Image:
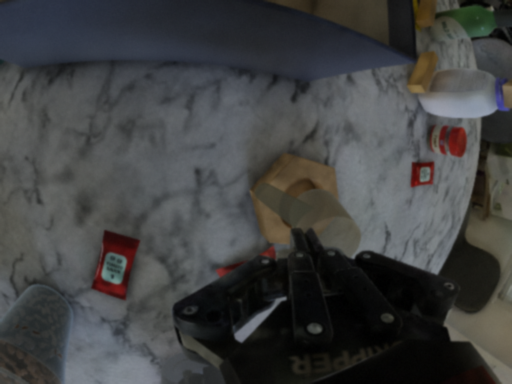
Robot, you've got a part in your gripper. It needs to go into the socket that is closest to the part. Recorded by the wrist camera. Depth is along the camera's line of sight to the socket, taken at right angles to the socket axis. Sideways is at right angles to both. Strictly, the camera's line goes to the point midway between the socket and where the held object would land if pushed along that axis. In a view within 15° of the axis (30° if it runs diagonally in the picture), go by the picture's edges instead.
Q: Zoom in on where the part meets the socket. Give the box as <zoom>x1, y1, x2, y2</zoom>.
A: <zoom>250, 140, 390, 280</zoom>
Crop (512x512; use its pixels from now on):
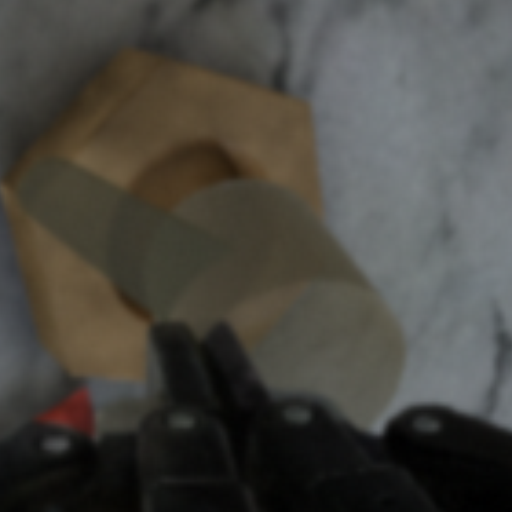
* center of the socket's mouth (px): (196, 236)
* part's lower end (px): (234, 260)
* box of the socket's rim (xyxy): [106, 138, 276, 328]
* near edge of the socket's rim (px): (121, 193)
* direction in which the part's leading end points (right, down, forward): [-0.05, -0.42, 0.90]
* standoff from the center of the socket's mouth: 18 mm
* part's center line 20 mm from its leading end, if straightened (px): (284, 289)
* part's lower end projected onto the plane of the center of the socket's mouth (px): (194, 237)

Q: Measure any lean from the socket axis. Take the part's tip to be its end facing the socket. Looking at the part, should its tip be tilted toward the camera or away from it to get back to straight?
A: toward

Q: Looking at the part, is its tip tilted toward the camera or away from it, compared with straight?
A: away

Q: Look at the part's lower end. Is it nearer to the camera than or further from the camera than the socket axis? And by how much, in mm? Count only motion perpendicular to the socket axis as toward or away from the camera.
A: 0 mm

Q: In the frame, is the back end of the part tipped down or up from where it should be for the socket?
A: down

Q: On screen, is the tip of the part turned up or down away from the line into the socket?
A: up
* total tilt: 20°
